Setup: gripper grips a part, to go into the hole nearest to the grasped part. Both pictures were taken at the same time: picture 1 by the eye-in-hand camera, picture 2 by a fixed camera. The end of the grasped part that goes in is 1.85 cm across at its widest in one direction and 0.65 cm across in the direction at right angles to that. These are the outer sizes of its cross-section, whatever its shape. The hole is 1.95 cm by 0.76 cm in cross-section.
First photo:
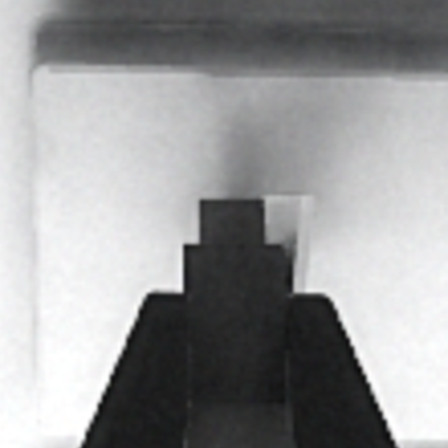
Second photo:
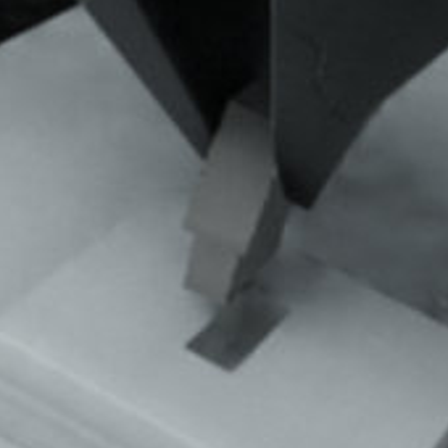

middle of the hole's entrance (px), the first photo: [272, 270]
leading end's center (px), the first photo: [230, 272]
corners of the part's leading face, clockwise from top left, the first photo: [198, 199], [263, 198], [260, 340], [199, 341]
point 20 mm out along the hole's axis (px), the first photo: [285, 392]
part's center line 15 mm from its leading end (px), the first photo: [233, 366]
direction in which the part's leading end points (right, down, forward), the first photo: [0.03, -0.48, 0.88]
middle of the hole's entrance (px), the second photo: [240, 327]
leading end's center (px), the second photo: [232, 267]
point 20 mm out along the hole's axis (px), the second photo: [277, 207]
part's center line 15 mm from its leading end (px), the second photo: [256, 174]
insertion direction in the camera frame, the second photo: [-0.25, 0.69, 0.67]
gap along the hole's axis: 5.6 mm
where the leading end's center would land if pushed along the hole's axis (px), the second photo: [222, 299]
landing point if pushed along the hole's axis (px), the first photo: [228, 240]

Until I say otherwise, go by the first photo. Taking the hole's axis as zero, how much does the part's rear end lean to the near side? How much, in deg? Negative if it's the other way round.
0

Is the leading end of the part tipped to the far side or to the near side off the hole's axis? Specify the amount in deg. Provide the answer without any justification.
0 deg

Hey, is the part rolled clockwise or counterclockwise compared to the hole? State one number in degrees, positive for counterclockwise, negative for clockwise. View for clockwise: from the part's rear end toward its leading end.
3

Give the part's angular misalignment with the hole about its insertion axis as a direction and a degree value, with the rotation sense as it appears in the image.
anticlockwise 3 deg

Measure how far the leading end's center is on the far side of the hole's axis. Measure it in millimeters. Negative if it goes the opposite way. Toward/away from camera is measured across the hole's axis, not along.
-4.5

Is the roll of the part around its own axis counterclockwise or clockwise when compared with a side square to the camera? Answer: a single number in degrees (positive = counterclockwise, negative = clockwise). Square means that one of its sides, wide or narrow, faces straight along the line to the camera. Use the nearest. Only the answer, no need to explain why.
-2
